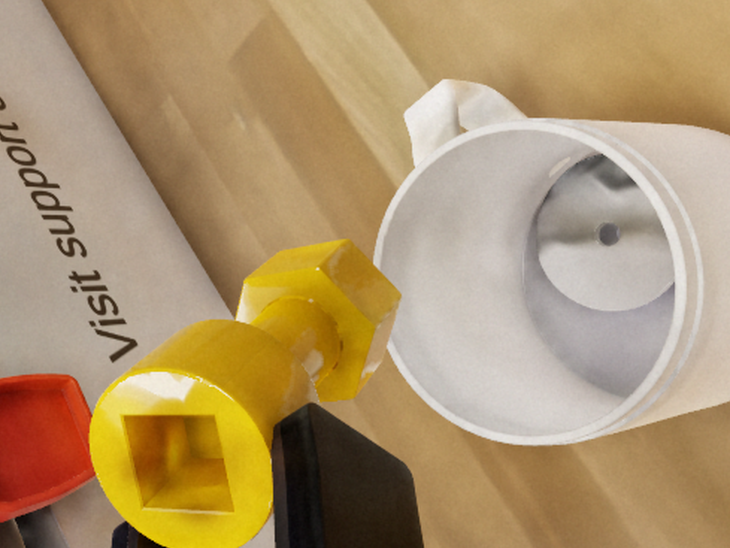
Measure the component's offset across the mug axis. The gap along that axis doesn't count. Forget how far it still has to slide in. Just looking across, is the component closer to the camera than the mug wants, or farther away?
farther away

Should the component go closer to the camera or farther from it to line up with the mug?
Closer

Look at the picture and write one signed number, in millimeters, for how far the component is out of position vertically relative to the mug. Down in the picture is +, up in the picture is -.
+1.4 mm

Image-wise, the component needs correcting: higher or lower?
Higher

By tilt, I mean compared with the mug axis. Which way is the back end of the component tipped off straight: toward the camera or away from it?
The back end is tipped toward the camera.

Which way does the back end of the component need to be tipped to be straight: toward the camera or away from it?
The back end needs to be tipped away from the camera.

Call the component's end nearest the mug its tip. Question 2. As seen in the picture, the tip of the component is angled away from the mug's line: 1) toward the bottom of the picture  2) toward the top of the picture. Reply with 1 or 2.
2

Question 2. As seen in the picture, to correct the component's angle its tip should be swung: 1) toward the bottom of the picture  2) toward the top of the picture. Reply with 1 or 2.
1

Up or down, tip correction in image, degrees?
Down 17°
